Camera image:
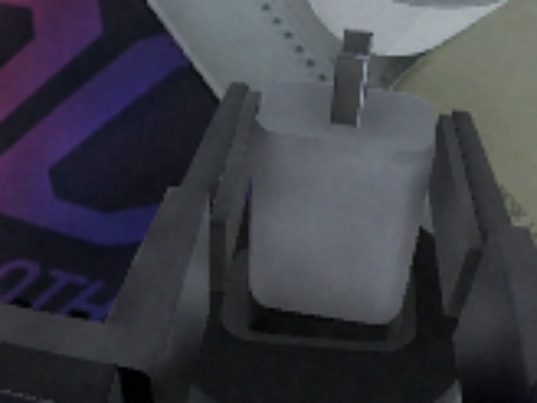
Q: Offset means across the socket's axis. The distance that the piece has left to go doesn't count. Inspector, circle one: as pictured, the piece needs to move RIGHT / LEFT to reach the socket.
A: Left

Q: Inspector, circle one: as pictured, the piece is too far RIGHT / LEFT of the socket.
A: Right

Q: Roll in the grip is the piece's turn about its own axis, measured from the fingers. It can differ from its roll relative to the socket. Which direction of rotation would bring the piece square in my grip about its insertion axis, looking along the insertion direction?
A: Counterclockwise

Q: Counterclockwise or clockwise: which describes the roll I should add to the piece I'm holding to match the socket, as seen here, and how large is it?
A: Counterclockwise, 5°.

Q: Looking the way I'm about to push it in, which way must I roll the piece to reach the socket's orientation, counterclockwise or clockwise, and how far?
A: Counterclockwise, 5°.
